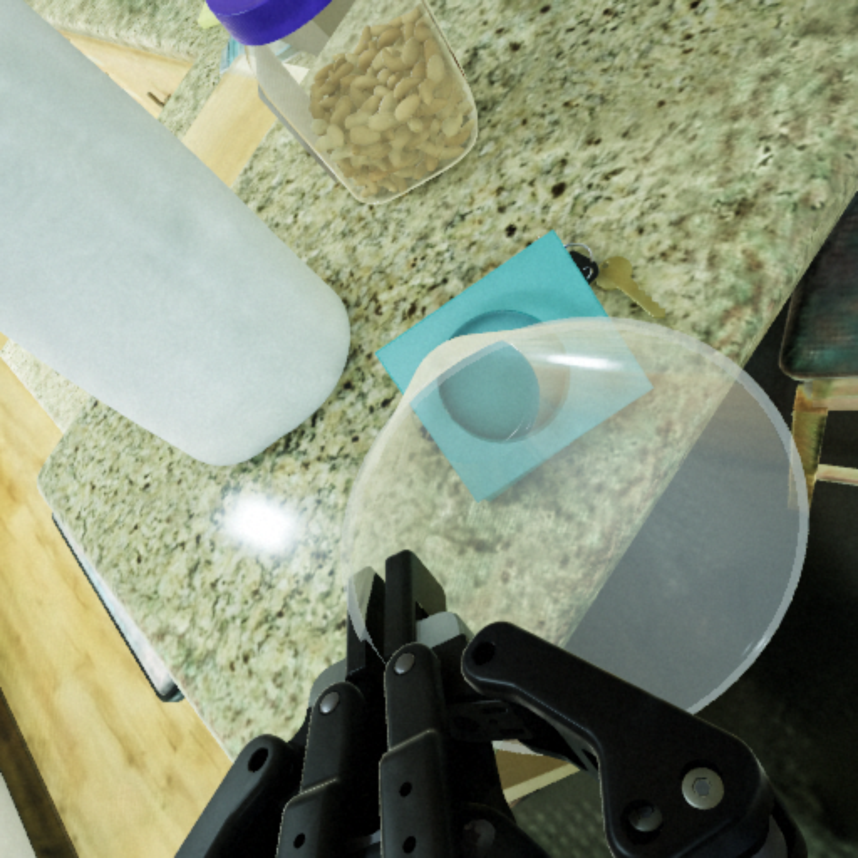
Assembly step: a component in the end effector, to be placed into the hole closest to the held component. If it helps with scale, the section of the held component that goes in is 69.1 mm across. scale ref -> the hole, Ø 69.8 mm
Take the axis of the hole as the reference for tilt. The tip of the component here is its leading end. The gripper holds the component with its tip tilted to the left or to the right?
The tip is tilted to the left.

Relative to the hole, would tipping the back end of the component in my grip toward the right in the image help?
No

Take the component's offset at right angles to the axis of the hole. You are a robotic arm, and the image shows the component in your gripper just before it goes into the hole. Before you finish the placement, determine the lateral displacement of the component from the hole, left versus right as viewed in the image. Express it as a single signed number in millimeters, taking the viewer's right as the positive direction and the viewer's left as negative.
-16 mm

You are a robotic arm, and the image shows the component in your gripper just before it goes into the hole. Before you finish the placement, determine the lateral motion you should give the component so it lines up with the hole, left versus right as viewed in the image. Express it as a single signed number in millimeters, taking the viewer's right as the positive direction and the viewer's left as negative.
+16 mm

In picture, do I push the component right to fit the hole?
Yes

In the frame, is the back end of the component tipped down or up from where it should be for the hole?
down

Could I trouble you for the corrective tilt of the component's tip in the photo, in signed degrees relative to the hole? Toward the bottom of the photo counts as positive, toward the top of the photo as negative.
+6°

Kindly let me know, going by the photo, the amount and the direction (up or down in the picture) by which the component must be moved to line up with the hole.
Up, 11 mm
